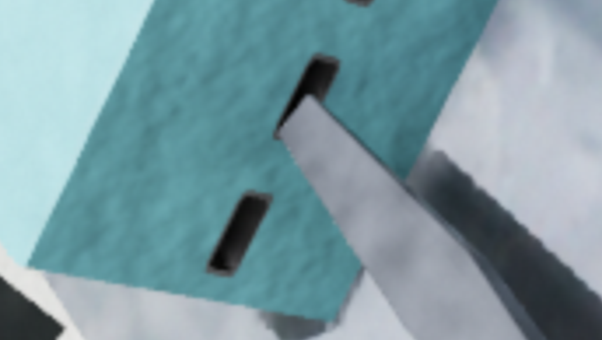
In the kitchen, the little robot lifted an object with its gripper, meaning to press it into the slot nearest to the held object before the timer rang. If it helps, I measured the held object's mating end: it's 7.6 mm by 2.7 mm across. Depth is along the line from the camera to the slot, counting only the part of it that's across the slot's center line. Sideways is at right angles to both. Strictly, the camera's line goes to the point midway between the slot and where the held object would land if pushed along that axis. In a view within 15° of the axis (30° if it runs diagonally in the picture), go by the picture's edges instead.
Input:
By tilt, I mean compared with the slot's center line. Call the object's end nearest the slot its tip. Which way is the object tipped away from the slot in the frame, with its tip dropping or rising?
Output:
rising
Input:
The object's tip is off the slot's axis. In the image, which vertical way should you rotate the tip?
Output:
Down
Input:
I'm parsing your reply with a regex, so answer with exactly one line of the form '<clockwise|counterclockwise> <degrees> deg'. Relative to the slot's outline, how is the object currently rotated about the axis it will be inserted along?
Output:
clockwise 12.5 deg
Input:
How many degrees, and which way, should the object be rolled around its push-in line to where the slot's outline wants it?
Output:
12.5° counterclockwise.
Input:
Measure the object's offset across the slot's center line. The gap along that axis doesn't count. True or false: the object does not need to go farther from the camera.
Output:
False
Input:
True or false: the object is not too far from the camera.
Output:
True
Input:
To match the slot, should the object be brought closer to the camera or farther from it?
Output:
Farther
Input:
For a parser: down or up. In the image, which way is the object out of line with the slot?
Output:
down
